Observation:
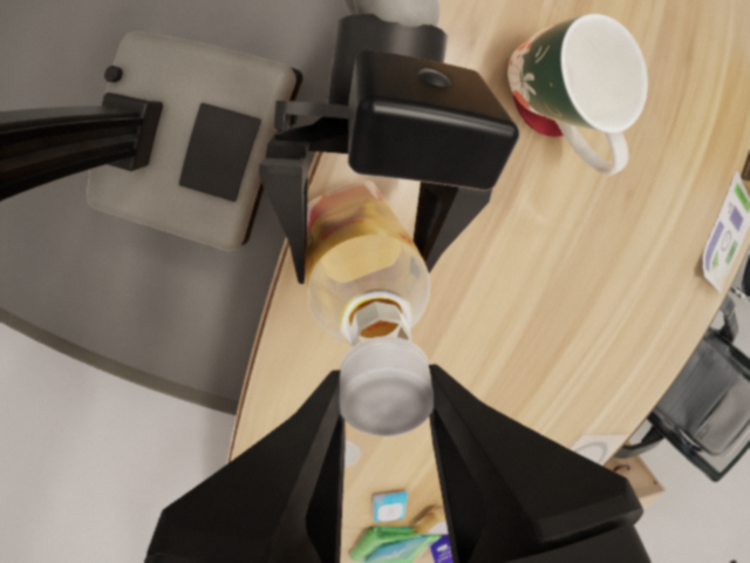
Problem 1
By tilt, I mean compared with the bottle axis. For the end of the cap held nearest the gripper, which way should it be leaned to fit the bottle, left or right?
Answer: right

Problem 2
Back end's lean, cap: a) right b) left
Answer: b

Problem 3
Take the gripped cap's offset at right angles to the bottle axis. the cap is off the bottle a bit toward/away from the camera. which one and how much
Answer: toward, 5.5 mm

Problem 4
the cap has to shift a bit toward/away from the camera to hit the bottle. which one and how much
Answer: away, 5.5 mm

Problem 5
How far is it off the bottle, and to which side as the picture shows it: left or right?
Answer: 2.0 mm to the left

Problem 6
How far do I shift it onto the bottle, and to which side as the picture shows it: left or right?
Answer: 2.0 mm to the right
